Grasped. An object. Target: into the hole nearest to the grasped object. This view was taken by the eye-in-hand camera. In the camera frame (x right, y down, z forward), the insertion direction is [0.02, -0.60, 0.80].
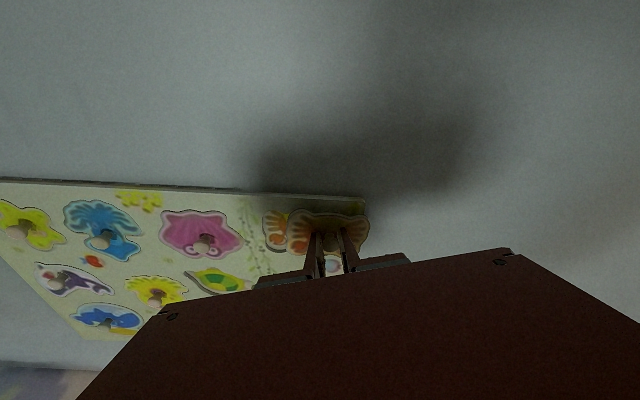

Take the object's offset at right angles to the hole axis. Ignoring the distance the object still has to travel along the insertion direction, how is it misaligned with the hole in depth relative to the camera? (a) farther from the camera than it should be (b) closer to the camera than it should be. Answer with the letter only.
b
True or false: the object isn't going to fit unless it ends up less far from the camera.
False
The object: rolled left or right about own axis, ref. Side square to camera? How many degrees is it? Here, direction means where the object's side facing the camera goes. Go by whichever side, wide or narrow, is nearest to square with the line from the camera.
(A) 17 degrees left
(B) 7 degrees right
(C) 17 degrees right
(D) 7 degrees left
C
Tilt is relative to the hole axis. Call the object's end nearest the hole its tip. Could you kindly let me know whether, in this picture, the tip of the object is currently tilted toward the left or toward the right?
The tip is tilted toward the left.
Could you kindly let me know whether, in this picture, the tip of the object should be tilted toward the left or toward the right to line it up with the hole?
The tip should be tilted toward the right.
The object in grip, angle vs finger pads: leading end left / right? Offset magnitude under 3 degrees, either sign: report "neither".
neither
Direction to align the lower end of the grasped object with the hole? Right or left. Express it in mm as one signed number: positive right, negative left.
-18.6
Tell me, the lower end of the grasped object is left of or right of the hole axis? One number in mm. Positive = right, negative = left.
18.6
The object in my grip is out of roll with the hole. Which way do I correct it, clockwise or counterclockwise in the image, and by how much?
Counterclockwise, by 6°.
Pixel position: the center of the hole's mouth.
[301, 234]
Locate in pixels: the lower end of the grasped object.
[326, 233]
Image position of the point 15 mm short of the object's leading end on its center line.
[328, 249]
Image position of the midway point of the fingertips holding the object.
[330, 244]
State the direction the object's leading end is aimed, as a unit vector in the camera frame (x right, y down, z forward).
[-0.08, -0.61, 0.79]
